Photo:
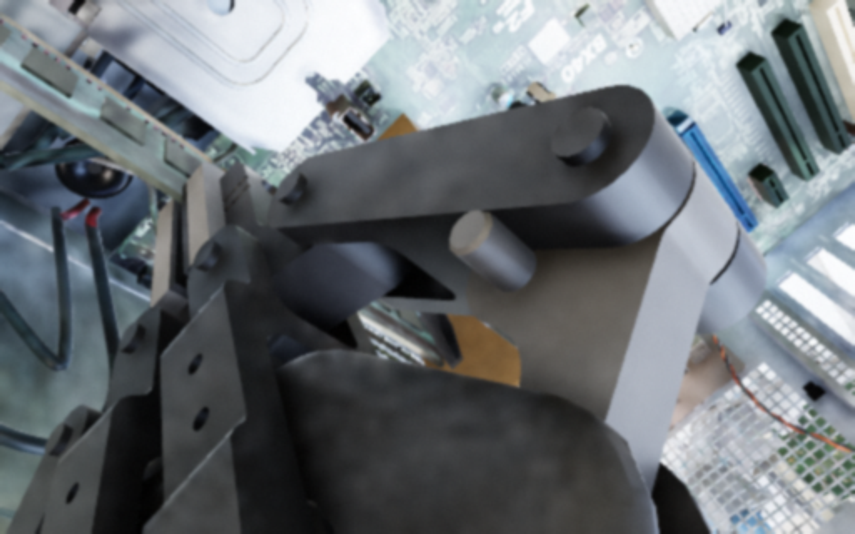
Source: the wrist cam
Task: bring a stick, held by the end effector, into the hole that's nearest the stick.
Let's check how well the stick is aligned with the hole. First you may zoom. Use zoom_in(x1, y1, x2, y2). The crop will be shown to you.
zoom_in(150, 30, 580, 460)
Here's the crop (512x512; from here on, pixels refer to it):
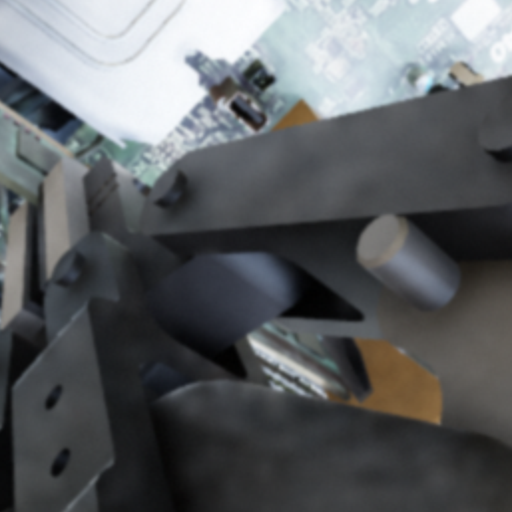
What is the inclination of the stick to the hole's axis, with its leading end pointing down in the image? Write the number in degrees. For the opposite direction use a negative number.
0
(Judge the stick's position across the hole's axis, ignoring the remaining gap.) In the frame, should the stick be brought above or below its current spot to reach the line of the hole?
Above
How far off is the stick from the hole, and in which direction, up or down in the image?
4 mm down
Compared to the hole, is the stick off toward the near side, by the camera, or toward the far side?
Toward the near side, 3 mm.
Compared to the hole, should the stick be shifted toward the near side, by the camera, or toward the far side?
Toward the far side, 3 mm.
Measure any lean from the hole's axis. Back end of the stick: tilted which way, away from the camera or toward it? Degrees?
Away from the camera, 2°
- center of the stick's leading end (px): (329,358)
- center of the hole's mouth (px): (339,346)
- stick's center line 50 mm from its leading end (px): (167,250)
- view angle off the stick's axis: 52°
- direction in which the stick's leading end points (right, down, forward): [0.65, 0.49, 0.57]
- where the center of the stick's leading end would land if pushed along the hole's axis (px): (336,363)
